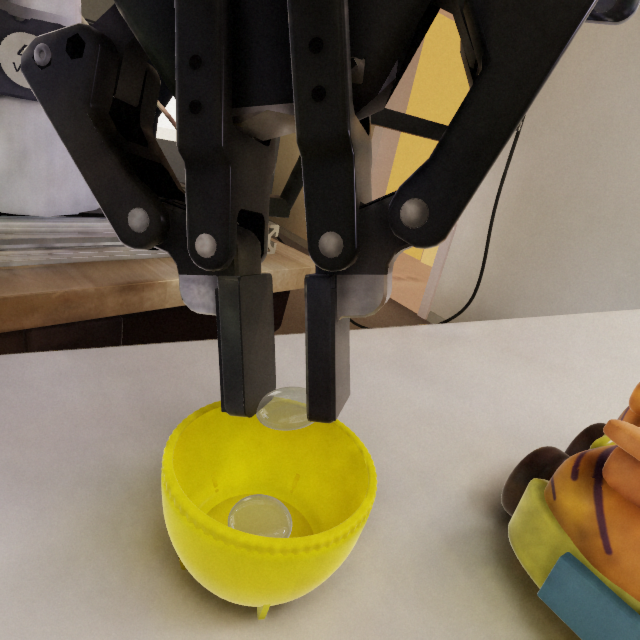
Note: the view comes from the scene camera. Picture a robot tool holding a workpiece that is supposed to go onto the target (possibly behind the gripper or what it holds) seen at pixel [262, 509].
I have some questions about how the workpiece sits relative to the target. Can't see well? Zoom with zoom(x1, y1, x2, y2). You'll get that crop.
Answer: zoom(200, 380, 390, 570)
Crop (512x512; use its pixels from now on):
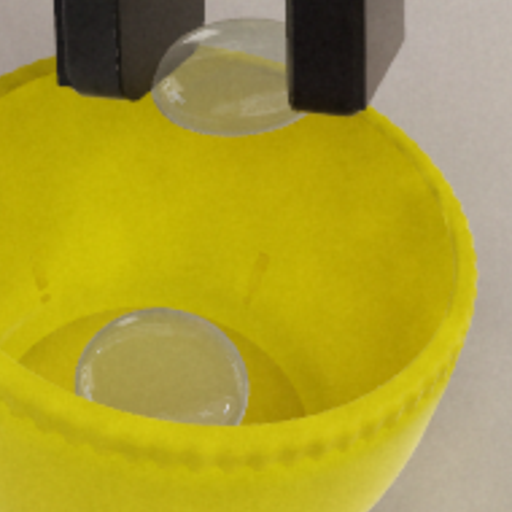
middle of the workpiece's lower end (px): [242, 98]
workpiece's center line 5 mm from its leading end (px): [240, 54]
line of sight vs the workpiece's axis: 63°
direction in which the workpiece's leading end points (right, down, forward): [0.02, 0.97, 0.24]
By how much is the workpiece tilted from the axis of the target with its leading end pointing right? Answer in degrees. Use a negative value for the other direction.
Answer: 13
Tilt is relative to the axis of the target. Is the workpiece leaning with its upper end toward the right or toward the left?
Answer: Its upper end is leaning toward the left.
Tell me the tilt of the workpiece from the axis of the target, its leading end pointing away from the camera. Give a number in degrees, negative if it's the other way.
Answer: -8
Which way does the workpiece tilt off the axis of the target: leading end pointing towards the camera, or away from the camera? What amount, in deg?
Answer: towards, 8°
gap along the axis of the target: 32.9 mm
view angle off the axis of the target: 44°
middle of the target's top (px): [169, 349]
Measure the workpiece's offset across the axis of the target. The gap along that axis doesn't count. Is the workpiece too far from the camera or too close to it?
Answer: Too far from the camera, by 3.0 mm.
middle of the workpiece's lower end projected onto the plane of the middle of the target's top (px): [192, 333]
